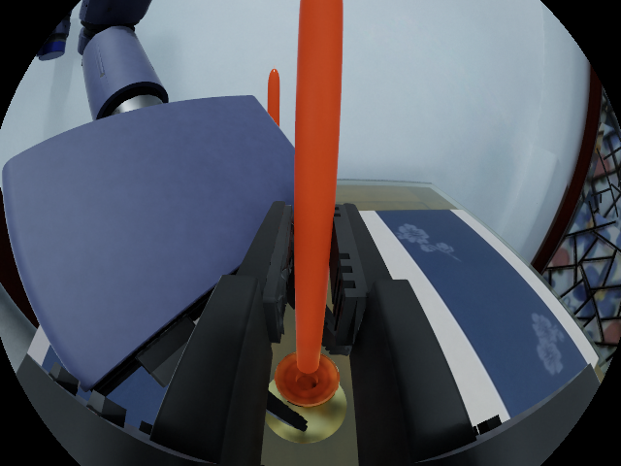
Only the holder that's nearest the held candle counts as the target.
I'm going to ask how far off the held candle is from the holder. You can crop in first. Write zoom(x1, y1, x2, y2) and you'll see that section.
zoom(240, 270, 380, 410)
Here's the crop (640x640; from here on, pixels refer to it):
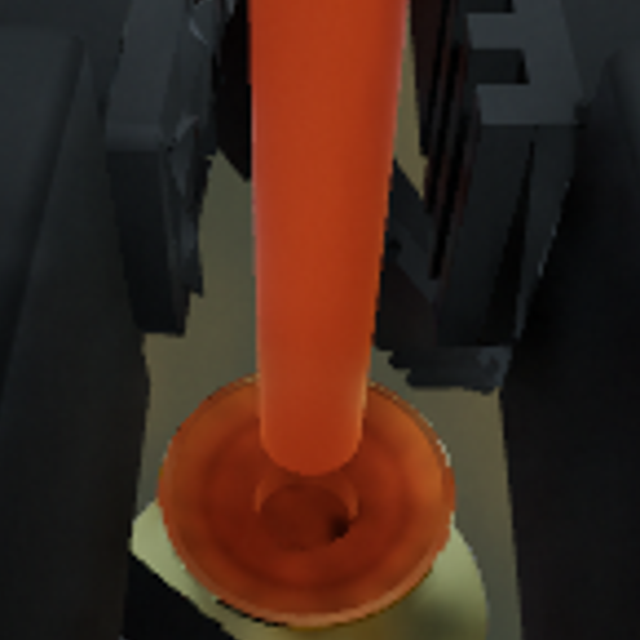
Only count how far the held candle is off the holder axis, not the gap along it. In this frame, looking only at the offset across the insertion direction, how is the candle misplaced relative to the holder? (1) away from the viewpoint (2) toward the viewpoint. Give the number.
1
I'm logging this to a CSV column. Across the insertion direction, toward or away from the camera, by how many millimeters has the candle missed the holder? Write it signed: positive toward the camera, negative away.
-5.7
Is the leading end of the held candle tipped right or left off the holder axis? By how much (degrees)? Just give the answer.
right, 1.2 deg
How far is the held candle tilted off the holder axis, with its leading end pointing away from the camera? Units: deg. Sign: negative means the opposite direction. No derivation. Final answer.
-3.5
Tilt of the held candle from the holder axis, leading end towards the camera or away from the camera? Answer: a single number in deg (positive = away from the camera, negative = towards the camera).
-3.5
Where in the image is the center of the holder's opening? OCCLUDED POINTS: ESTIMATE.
[307, 489]
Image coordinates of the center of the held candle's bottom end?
[310, 435]
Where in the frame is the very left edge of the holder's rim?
[176, 474]
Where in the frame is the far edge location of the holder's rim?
[317, 378]
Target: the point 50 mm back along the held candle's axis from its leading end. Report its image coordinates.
[322, 158]
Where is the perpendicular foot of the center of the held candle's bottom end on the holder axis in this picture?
[308, 479]
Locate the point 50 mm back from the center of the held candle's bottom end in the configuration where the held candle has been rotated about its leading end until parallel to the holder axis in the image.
[332, 188]
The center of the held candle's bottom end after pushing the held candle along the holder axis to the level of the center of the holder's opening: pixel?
[309, 446]
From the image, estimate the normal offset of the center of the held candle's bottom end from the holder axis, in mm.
5.7 mm
